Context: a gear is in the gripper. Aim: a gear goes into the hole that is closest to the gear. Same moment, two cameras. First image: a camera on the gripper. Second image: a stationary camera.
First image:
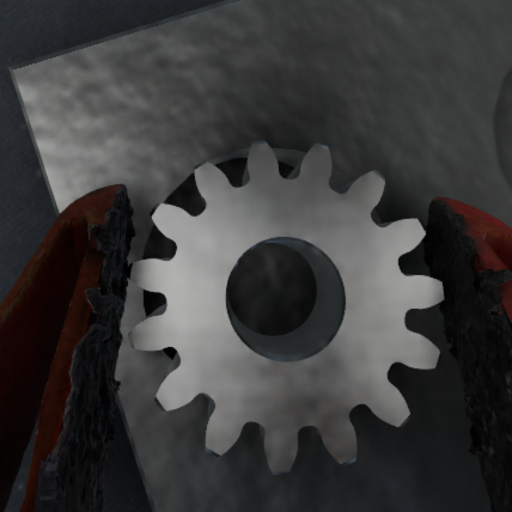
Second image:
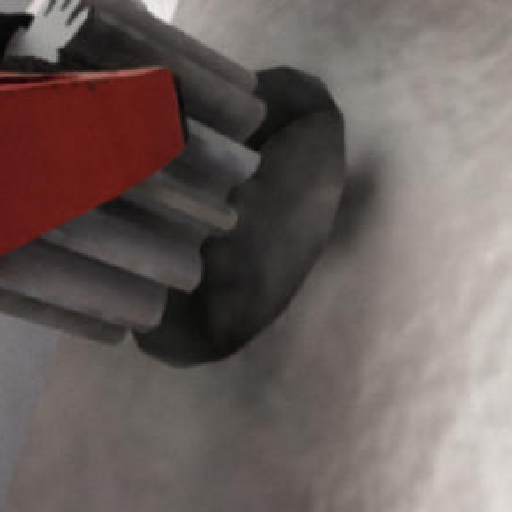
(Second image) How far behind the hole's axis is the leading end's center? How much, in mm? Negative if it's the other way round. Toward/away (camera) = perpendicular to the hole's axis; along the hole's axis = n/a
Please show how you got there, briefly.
The second image: leading end at (172, 197), hole at (225, 206)
The first image: leading end at (271, 288), hole at (271, 274)
Let g be the gap along the axis, d the offset away from the second image's camera, and s the offset downward in the second image
s ≈ 1.9 mm
In the second image it looks 7.1 mm out along the axis: 0.82 g + 0.58 d - 0.01 s = 7.1
In the first image it looks 0.3 mm out along the axis: 0.23 g - 0.95 d + 0.19 s = 0.3
Solving: g = 7.4 mm, d = 1.8 mm
So: 1.8

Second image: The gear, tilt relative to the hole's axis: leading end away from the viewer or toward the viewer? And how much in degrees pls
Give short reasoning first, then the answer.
If it were straight, the gear would be seen about 58° from end-on
It's seen about 67° from end-on
Its rear end leans 67 - 58 = 9° away from the viewer, so its leading end points toward the viewer
So: toward, 9 deg

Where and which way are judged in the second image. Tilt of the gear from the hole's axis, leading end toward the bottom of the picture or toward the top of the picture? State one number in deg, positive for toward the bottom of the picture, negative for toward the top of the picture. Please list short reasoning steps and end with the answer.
Leading end at (172, 197)
10 mm back along its center line: (107, 169)
If it were straight, that would be at (111, 171)
The difference has a component of 1.0 px toward the top of the picture
At about 7.67 px/mm, that's 1.0 / 7.67 = 0.1 mm
Its rear end leans asin(0.1 / 10) = 1° that way, so its leading end points toward the bottom of the picture
So: 1

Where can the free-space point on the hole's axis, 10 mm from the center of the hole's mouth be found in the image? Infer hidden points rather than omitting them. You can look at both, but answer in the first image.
(285, 276)

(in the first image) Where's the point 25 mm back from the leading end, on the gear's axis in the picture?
(285, 297)

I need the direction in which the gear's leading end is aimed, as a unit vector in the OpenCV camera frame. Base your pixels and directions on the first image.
[0.02, 0.23, 0.97]

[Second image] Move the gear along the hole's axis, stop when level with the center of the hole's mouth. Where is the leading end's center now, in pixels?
(212, 214)

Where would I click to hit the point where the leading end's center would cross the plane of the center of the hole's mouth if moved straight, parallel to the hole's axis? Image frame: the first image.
(262, 286)

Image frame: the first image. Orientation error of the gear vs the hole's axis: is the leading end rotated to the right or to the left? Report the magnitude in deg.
right, 9 deg

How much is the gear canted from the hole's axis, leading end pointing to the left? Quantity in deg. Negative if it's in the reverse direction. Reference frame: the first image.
-9
